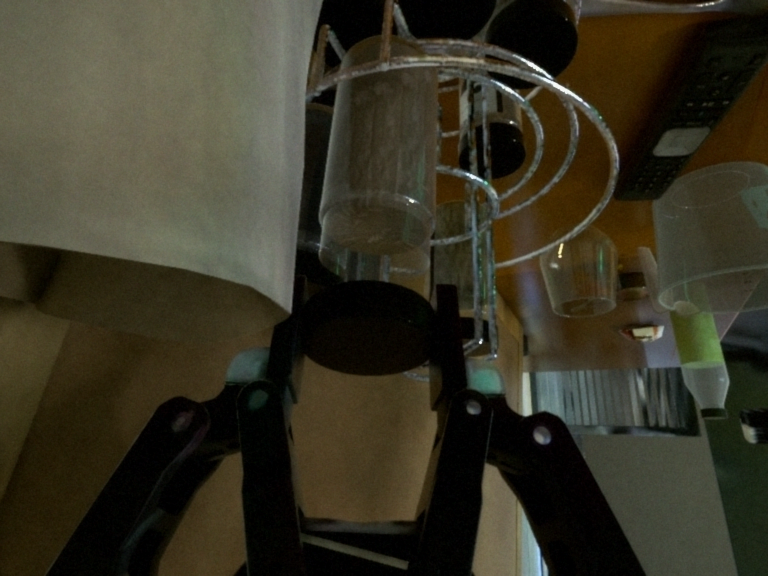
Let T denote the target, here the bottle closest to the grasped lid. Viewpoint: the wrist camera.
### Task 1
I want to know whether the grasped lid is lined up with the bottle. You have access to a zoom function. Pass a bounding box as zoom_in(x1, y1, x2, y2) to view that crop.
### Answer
zoom_in(270, 180, 480, 390)
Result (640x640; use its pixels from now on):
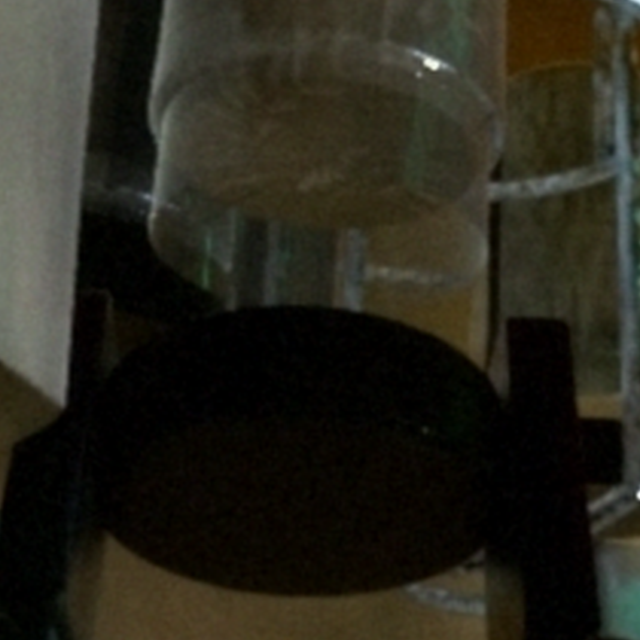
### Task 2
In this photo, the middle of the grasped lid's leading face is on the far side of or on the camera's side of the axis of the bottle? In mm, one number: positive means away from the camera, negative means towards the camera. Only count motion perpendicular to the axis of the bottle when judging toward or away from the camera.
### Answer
3.1
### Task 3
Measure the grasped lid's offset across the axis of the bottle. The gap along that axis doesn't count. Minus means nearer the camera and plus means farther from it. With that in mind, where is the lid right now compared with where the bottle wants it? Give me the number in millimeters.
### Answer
+3.1 mm
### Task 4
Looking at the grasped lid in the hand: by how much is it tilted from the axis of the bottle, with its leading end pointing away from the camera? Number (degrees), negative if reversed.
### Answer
13
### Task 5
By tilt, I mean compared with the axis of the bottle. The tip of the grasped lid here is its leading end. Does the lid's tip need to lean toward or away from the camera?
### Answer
It needs to lean toward the camera.
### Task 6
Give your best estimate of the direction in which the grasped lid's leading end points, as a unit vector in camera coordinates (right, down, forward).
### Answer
[0.02, -0.82, 0.57]
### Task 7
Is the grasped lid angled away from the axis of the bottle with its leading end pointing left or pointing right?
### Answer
left
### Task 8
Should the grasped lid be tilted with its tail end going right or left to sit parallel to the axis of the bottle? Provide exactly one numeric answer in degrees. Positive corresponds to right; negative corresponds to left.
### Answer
-2
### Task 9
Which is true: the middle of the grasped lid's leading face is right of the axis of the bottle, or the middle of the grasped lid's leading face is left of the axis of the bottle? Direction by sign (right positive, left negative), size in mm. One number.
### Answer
-0.3
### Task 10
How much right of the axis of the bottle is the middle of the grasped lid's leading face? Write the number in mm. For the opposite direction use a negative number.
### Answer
-0.3
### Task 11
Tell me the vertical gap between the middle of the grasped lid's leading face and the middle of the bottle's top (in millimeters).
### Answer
31.7 mm
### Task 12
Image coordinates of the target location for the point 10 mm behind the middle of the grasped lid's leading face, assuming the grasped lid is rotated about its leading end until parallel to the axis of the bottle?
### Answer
[296, 505]
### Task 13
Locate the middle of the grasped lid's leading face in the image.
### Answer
[302, 419]
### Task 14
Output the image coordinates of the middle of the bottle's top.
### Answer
[324, 162]
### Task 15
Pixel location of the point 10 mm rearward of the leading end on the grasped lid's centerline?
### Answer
[299, 498]
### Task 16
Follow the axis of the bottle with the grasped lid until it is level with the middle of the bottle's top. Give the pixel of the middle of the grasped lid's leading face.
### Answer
[321, 174]
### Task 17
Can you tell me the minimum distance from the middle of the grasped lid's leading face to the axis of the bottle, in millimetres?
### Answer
3.2 mm
